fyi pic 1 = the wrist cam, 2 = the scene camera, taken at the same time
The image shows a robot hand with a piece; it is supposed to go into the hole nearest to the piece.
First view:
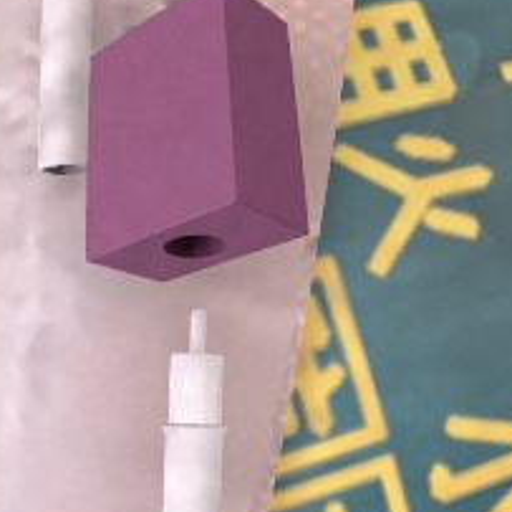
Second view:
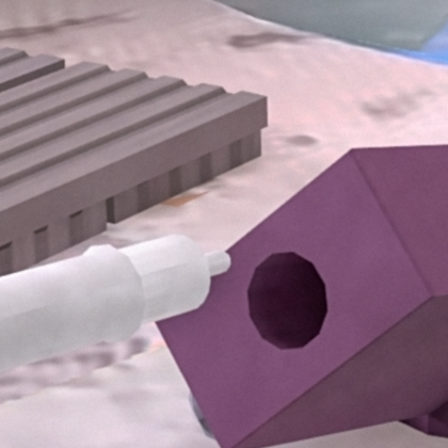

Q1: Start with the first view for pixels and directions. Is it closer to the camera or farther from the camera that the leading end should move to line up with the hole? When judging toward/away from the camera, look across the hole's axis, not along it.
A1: Farther

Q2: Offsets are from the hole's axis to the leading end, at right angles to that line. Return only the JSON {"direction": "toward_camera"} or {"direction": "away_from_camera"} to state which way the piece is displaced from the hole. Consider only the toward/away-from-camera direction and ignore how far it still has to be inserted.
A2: {"direction": "toward_camera"}

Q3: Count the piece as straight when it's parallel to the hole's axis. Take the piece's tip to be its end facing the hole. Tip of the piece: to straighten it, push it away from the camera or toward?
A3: Away

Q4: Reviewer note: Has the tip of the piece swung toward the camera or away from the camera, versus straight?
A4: The tip has swung 8° toward the camera.

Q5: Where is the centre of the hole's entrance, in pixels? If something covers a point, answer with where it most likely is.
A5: (195, 246)

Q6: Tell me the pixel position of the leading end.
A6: (198, 309)

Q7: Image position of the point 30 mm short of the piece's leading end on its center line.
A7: (193, 476)

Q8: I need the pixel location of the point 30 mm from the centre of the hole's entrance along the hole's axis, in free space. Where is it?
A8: (201, 400)

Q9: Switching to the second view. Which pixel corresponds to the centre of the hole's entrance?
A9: (287, 300)

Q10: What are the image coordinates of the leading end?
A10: (226, 259)

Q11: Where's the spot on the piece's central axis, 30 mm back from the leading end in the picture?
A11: (54, 308)

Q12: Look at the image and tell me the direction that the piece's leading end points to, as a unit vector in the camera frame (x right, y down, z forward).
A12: [0.65, -0.12, 0.75]

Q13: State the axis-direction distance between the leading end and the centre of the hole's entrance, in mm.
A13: 14.3 mm

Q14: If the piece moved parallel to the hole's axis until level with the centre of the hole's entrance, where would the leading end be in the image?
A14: (293, 253)

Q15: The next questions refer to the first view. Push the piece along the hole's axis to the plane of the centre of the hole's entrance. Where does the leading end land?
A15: (195, 235)

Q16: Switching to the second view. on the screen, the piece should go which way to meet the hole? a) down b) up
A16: a

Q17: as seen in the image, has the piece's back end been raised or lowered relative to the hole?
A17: it's been lowered.

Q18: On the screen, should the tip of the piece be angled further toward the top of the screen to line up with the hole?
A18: No
